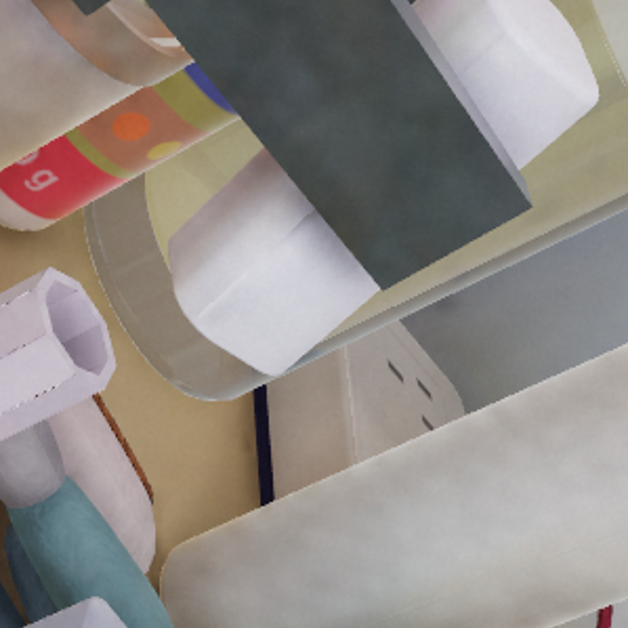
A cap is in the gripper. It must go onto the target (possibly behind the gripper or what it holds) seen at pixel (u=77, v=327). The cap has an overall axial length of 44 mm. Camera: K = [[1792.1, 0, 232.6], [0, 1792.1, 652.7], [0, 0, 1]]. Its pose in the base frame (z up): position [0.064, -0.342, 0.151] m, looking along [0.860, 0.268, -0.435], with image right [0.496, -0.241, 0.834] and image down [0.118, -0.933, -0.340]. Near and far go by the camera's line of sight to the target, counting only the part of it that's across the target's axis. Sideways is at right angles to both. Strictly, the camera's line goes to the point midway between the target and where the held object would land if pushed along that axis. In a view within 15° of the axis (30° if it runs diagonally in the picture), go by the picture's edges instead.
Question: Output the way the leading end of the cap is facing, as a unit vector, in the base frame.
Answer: [0.17, -0.17, -0.97]

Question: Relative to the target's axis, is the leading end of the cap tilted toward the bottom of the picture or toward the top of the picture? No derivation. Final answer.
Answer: Down

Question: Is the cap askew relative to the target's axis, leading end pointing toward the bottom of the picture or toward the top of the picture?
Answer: Down

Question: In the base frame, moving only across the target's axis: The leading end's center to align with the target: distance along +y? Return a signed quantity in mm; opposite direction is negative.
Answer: 4.2

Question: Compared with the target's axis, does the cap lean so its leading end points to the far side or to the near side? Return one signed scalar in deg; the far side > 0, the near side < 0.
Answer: 4

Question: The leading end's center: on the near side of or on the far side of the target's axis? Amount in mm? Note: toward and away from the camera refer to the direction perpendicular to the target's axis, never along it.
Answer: 0.7 mm to the far side

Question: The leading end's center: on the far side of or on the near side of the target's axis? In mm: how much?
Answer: 0.7 mm to the far side

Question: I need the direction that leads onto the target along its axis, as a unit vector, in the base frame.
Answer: [0.00, 0.00, -1.00]

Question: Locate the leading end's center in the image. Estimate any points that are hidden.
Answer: x=225, y=306

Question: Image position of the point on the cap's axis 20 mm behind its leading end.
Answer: x=360, y=183

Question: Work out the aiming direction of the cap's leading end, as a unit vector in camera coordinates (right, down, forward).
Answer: [-0.68, 0.51, 0.52]

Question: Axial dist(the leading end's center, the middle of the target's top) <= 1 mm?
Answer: No

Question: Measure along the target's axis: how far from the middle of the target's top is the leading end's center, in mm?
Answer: 16.3 mm

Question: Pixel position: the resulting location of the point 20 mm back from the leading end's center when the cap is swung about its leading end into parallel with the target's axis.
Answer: x=389, y=222

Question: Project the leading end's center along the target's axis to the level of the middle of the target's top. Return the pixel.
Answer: x=101, y=368
